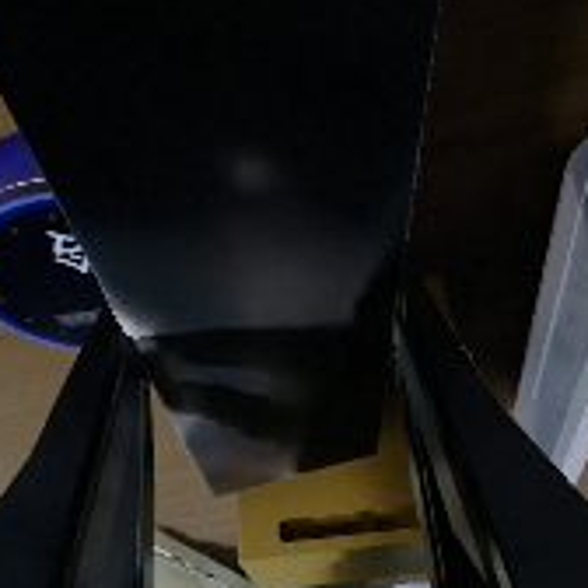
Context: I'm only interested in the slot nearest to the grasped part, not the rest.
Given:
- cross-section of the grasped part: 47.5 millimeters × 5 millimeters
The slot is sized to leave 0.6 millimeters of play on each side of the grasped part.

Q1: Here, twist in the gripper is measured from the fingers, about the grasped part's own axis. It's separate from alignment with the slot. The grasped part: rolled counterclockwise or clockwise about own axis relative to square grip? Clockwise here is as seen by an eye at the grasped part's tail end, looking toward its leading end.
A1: Counterclockwise
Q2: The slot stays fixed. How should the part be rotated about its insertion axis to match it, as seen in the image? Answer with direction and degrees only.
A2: clockwise 10 degrees
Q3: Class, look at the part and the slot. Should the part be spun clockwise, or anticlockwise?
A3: clockwise
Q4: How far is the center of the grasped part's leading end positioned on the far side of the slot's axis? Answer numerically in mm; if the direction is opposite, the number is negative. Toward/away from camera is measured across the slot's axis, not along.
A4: 18
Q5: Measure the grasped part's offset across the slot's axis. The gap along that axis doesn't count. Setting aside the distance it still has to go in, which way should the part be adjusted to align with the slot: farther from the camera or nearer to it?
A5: Nearer
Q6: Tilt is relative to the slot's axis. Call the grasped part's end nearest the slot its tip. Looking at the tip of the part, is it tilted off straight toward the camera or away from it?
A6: Away
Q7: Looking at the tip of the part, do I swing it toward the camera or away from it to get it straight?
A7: Toward
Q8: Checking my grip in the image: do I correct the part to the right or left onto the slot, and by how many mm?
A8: Right, 15 mm
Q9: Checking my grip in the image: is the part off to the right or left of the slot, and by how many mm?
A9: Left, 15 mm
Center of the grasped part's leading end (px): [293, 468]
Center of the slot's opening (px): [367, 521]
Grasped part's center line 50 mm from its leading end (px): [283, 402]
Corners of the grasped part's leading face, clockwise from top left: [207, 482], [373, 438], [379, 455], [211, 500]
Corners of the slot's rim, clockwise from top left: [277, 520], [455, 499], [459, 522], [279, 543]
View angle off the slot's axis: 17 degrees
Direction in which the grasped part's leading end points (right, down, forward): [0.04, 0.52, 0.85]
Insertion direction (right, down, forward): [0.14, 0.57, 0.81]
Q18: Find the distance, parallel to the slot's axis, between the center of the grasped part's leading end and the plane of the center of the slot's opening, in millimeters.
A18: Unclear at this size: probably 0 to 16 mm. A closer look would settle it.
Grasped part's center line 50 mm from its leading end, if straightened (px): [262, 388]
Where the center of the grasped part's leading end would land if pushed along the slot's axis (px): [297, 478]
